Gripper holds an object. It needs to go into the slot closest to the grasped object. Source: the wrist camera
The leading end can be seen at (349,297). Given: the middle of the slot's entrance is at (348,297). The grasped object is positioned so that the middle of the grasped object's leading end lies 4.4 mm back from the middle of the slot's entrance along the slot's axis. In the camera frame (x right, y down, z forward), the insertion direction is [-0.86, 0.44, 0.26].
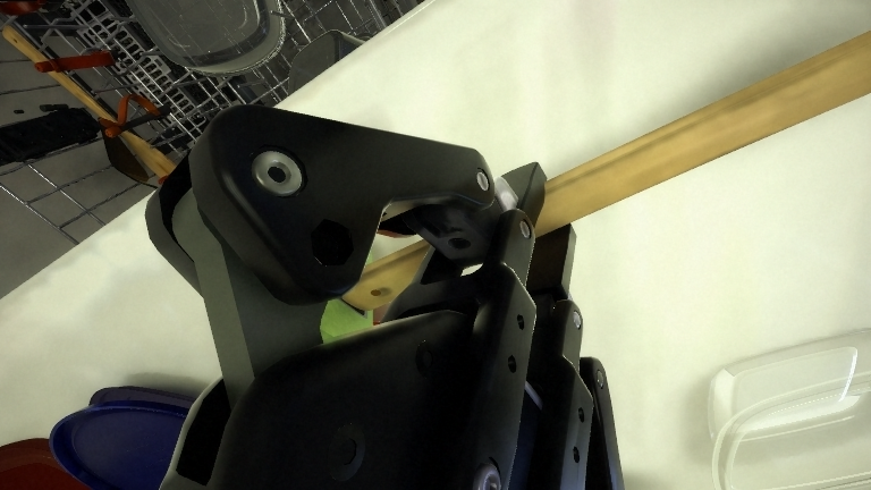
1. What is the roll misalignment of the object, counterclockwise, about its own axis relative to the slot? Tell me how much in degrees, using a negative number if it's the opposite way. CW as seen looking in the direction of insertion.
0
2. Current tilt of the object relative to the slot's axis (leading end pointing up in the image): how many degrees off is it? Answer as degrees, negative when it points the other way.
2
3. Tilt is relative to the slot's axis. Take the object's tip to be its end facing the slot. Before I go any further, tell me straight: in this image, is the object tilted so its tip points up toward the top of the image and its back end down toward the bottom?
Yes
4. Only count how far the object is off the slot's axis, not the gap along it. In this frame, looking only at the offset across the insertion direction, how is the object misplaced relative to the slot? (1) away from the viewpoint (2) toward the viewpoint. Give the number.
2
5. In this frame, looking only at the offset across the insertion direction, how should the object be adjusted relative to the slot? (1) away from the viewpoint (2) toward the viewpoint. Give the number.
1
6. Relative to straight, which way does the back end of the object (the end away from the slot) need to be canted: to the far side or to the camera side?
Far side
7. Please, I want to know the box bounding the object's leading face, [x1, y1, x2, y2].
[332, 283, 364, 311]
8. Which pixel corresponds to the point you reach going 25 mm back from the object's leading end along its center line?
(392,278)
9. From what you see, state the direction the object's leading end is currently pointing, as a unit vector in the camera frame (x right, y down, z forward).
[-0.84, 0.40, 0.36]
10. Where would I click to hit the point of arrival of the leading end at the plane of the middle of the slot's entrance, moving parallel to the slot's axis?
(341,301)
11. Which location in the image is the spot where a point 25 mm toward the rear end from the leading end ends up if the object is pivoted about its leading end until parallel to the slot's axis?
(394,275)
